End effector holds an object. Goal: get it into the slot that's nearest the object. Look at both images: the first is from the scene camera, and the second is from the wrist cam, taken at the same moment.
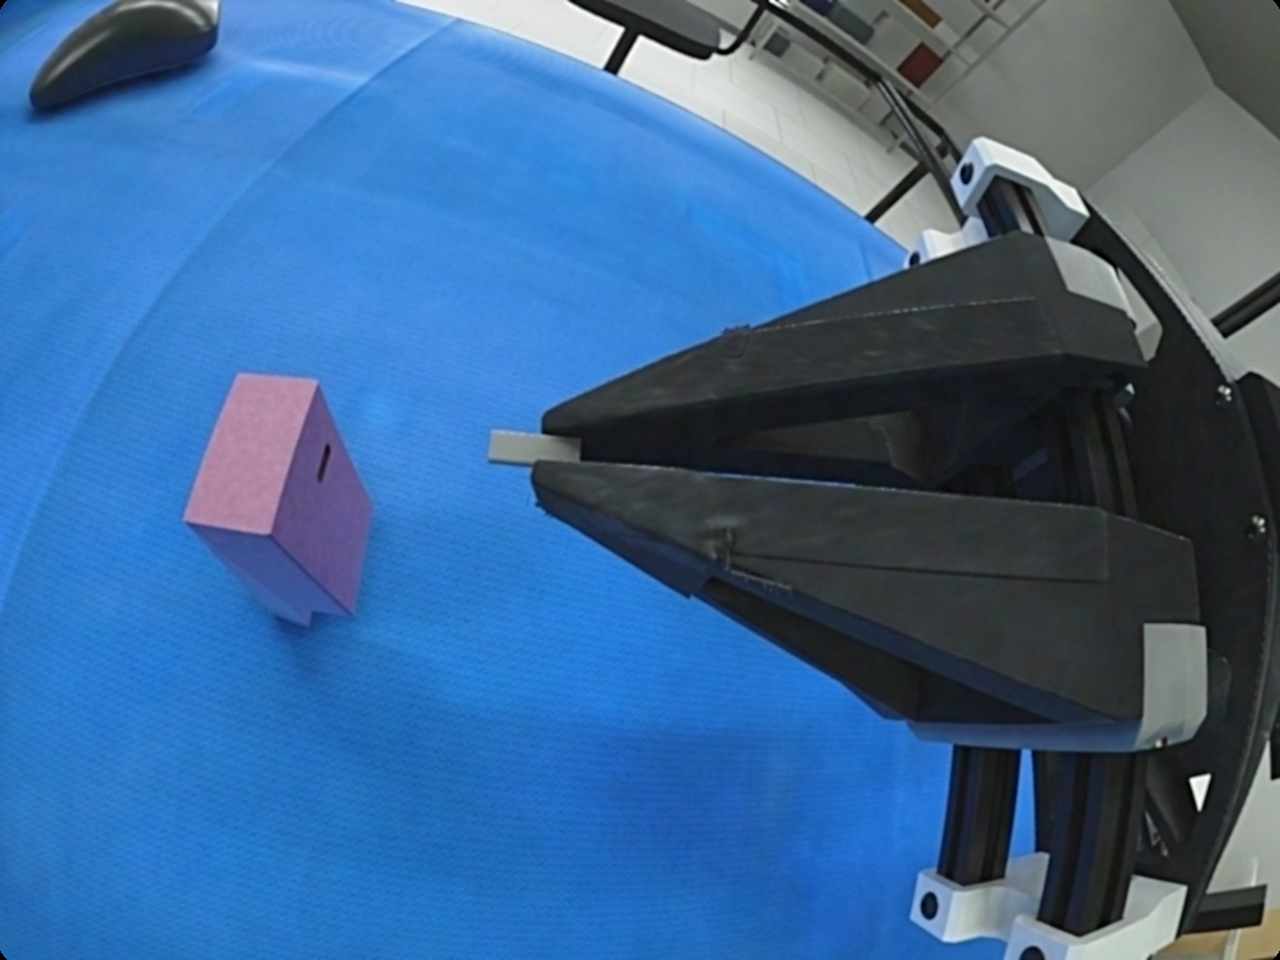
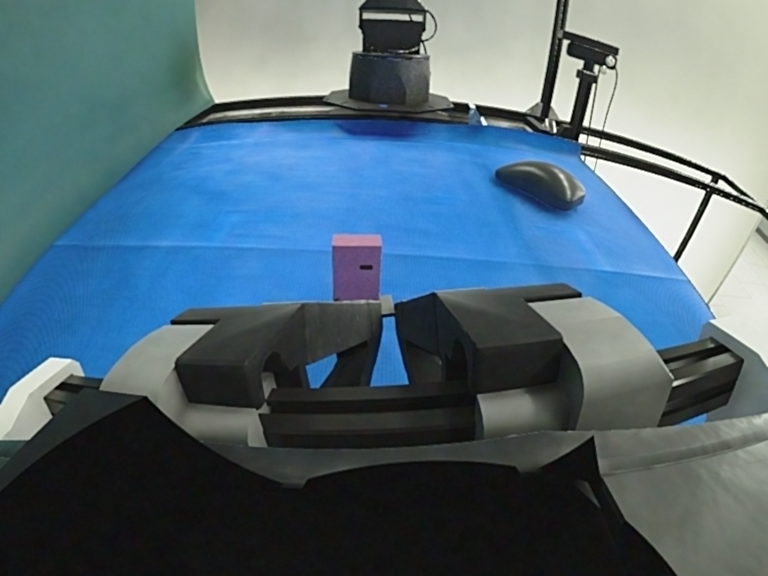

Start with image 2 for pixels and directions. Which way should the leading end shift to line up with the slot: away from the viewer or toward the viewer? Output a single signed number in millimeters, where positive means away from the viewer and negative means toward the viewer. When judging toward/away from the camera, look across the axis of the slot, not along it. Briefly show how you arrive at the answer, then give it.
Image 2: leading end at [384, 297], slot at [366, 267]
Image 1: leading end at [490, 446], slot at [324, 463]
Let g be the gap along the axis, d the offset away from image 2's camera, and s the offset to the right in image 2
s ≈ 6.0 mm
In image 2 it looks 12.3 mm out along the axis: 0.44 g + 0.89 d - 0.04 s = 12.3
In image 1 it looks 23.6 mm out along the axis: 0.93 g + 0.35 d + 0.11 s = 23.6
Solving: g = 23.8 mm, d = 2.3 mm
Final answer: -2.3

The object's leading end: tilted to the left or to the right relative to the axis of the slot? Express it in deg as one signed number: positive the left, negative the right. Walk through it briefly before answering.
Leading end at [384, 297]
10 mm back along its center line: [387, 310]
If it were straight, that would be at [387, 311]
The difference has a component of 0.3 px to the right
At about 2.73 px/mm, that's 0.3 / 2.73 = 0.1 mm
Its rear end leans asin(0.1 / 10) = 1° that way, so its leading end points to the left
Final answer: 1

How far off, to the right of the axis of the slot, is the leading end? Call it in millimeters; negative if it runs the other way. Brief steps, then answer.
Leading end at [384, 297], slot at [366, 267]
Gap along the axis ≈ 23.8 mm
Pushed straight in, it lands at [380, 269]
Its miss has a component of 13.4 px to the right
Scale that way ≈ 2.23 px/mm
Offset = 13.4 / 2.23 = 6.0 mm
Final answer: 6.0

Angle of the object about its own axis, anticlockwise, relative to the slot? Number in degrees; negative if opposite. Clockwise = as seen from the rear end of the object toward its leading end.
8

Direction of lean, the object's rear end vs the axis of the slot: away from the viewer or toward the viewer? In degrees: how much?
1 deg toward

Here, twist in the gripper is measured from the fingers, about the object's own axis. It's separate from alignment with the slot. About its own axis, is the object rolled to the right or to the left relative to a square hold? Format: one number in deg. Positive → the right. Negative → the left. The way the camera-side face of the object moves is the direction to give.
0
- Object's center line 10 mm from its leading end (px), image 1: [558, 453]
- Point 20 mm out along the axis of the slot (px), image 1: [457, 478]
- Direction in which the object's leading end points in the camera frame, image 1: [-0.98, -0.09, -0.18]
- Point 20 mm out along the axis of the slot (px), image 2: [368, 289]
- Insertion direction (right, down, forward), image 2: [-0.09, -0.50, 0.86]
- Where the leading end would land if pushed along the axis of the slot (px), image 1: [337, 430]

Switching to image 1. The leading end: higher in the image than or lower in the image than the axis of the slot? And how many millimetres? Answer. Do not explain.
5.0 mm higher

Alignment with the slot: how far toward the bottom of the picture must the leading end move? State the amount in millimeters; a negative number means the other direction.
5.0
